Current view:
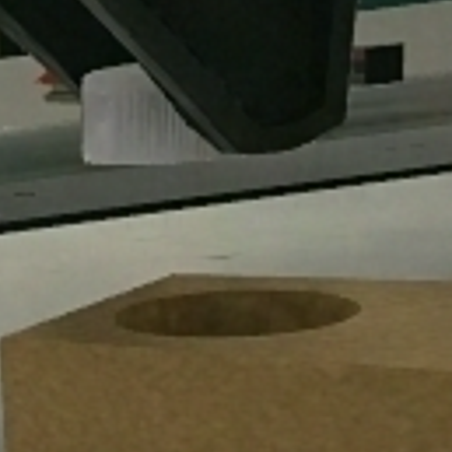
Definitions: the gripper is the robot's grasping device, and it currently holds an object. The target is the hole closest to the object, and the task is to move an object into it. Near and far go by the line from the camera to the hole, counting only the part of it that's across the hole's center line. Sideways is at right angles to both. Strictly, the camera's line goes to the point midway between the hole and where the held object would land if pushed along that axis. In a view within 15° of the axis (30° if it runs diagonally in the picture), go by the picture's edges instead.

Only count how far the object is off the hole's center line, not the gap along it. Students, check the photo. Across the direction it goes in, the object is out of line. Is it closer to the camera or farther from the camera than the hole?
Farther
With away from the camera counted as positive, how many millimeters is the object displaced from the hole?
9.3 mm
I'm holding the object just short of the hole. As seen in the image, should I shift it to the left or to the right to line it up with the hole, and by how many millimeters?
To the right, 4.0 mm
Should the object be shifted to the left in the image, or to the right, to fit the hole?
It should be shifted to the right.
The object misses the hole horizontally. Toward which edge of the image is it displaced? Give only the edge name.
left
